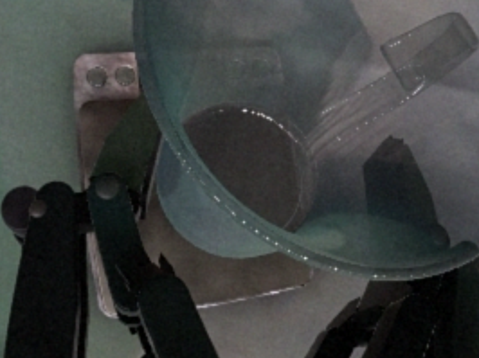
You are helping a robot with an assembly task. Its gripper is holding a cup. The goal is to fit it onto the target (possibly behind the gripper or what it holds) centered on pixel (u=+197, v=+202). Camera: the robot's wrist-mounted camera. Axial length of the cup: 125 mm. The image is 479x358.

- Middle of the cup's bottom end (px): (236, 179)
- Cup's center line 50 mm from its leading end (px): (269, 146)
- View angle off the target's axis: 9 deg
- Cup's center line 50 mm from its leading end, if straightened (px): (273, 179)
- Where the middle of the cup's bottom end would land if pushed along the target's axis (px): (231, 179)
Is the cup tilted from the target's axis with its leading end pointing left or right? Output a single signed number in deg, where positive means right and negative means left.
+1
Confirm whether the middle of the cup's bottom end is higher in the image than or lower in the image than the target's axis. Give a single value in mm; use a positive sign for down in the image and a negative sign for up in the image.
-11.0
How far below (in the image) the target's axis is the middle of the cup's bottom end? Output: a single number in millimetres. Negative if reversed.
-11.0
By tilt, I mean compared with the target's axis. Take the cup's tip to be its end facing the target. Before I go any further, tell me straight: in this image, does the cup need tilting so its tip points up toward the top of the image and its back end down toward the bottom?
Yes
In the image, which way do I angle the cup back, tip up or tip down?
Tip up
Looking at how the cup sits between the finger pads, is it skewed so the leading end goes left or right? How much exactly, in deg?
Left, 2 deg
